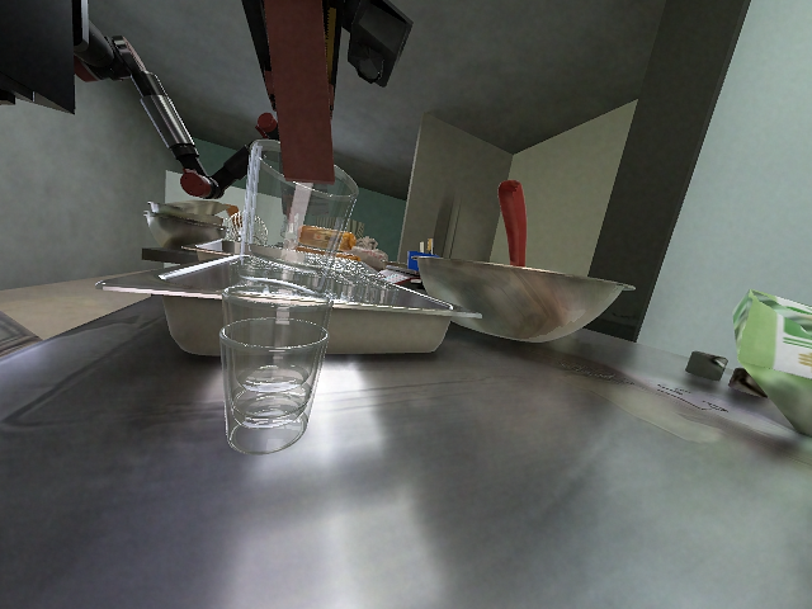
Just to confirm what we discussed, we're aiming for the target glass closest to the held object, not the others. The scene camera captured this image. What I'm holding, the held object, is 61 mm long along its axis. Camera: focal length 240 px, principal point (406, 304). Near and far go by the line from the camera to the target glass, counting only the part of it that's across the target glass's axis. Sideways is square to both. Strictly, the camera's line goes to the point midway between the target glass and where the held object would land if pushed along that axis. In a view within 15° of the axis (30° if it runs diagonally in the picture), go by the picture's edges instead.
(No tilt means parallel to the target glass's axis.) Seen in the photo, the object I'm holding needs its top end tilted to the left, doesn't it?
Yes

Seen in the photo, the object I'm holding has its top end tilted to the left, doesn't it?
No

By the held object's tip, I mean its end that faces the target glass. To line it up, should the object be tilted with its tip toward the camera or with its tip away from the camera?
Tilt it 4° with its tip away from the camera.

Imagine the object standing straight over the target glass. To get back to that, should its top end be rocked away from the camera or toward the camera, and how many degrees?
Toward the camera, 4 degrees.

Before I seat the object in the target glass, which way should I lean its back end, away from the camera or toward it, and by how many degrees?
Toward the camera, by 4 degrees.
